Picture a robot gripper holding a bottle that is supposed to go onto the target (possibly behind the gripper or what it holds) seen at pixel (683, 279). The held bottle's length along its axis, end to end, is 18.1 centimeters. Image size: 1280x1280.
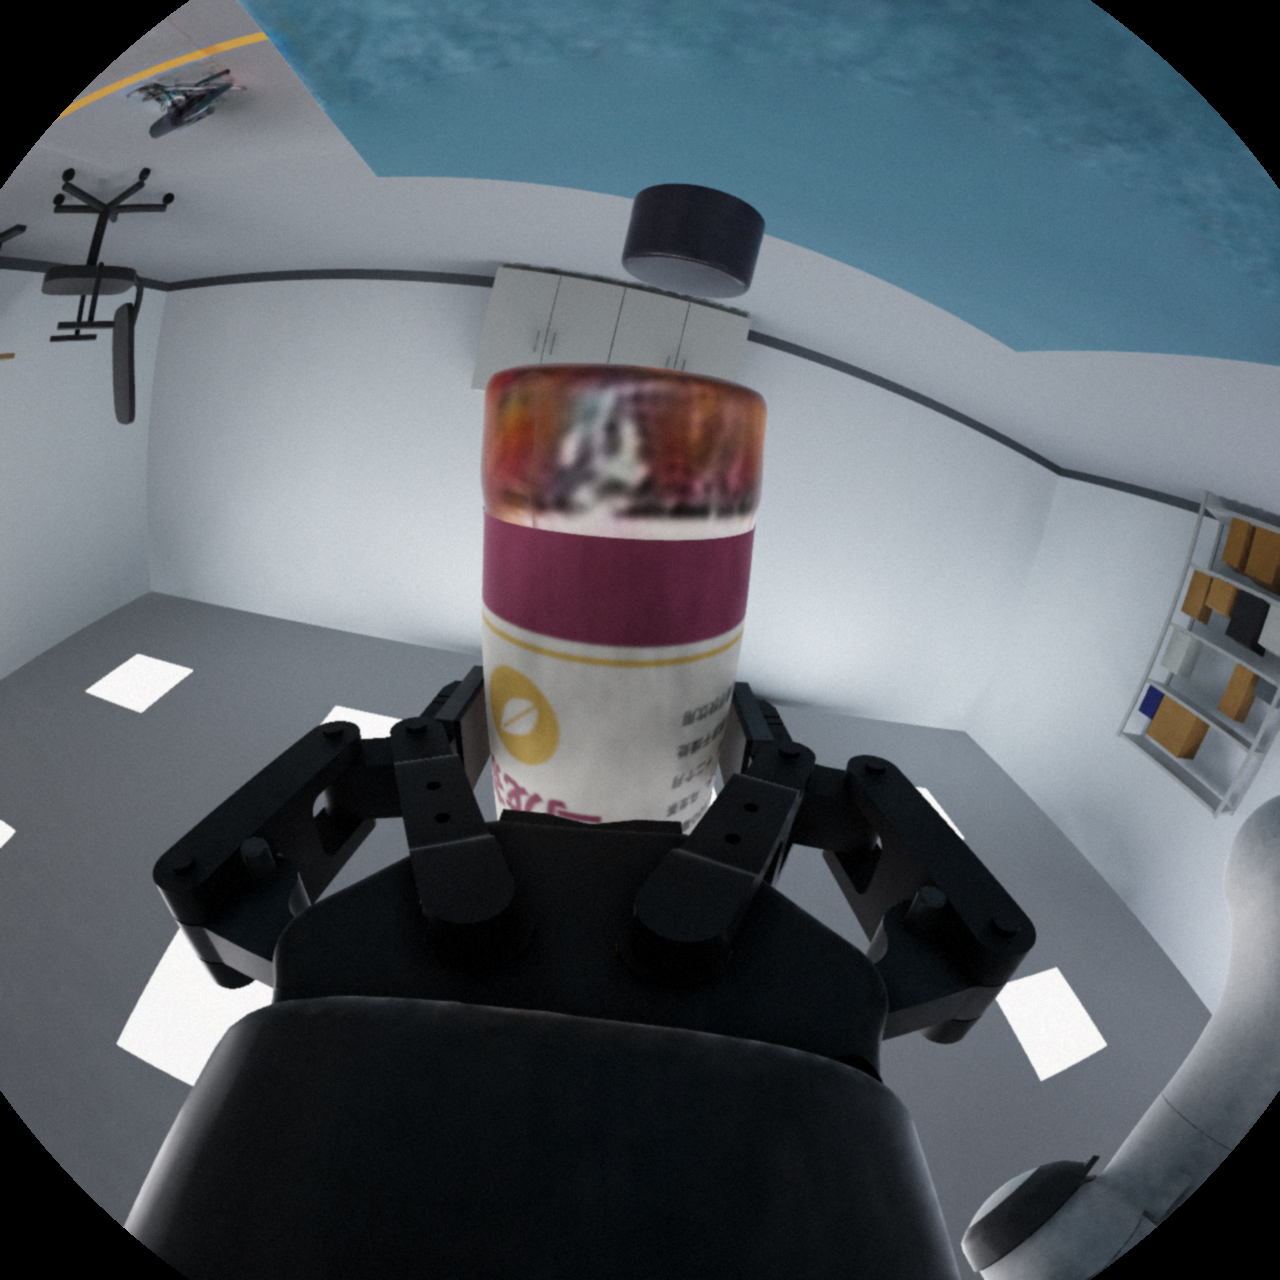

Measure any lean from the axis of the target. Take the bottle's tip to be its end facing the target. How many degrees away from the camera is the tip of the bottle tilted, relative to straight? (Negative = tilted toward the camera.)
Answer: -2°
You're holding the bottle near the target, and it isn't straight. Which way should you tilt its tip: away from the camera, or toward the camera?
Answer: away
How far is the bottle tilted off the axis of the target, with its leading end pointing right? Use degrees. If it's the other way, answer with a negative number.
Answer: -8
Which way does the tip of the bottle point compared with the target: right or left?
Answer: Left
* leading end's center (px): (627, 373)
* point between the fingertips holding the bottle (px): (608, 706)
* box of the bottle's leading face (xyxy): [494, 358, 755, 387]
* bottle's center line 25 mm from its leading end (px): (619, 480)
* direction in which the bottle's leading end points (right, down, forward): [0.08, -0.91, -0.40]
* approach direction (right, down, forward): [0.22, -0.91, -0.36]
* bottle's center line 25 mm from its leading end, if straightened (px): (604, 478)
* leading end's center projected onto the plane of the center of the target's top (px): (652, 270)
